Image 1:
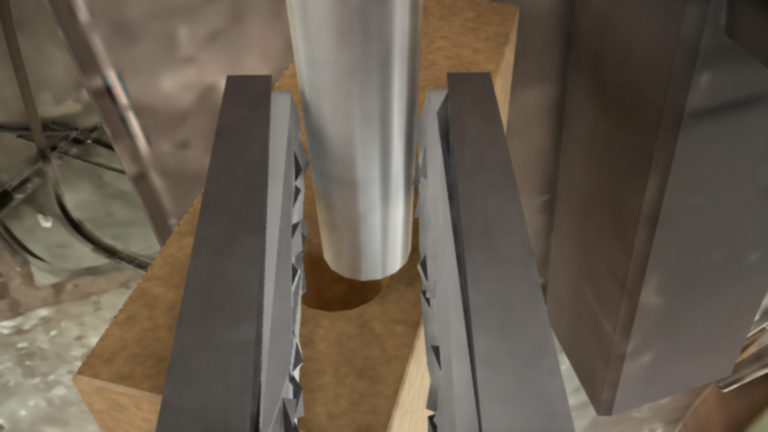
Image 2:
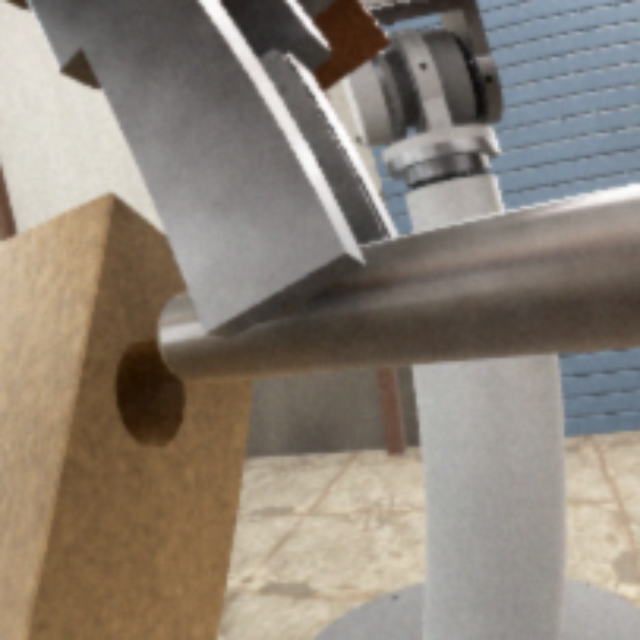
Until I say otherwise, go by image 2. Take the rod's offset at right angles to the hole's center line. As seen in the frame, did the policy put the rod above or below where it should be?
Above
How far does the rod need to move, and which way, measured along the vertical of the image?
6.1 mm toward the bottom
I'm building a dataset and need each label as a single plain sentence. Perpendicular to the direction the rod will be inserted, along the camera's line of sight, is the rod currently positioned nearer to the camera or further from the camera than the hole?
It is positioned nearer to the camera.
